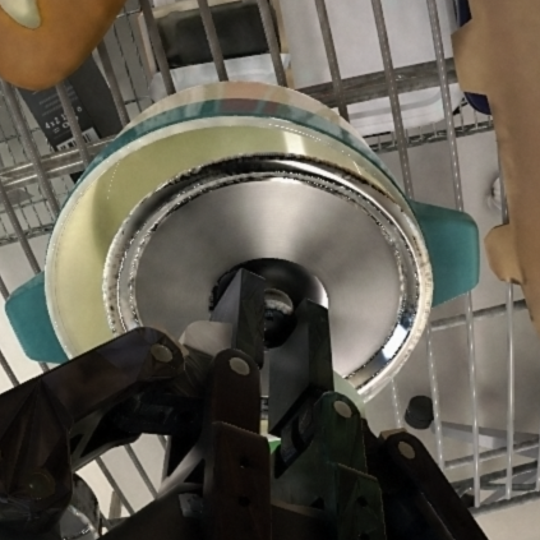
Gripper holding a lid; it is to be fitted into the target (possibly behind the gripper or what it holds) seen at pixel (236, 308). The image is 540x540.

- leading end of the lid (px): (267, 299)
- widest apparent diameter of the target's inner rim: 370 px
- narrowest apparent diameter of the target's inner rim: 313 px
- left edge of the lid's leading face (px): (127, 297)
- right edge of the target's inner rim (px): (422, 307)
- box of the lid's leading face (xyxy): [126, 170, 408, 398]
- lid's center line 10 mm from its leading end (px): (268, 319)
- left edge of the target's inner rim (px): (52, 306)
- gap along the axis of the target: 7 mm
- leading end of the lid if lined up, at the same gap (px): (236, 321)
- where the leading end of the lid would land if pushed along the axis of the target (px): (267, 286)

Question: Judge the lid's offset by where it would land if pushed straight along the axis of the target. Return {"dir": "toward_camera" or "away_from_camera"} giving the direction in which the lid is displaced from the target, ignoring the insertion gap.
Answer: {"dir": "toward_camera"}

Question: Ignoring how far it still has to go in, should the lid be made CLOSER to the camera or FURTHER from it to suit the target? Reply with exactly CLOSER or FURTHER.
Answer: FURTHER

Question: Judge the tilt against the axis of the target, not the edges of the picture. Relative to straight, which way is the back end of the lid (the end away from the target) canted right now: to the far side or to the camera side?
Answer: Far side

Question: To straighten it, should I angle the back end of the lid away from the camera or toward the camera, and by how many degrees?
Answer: Toward the camera, 3 degrees
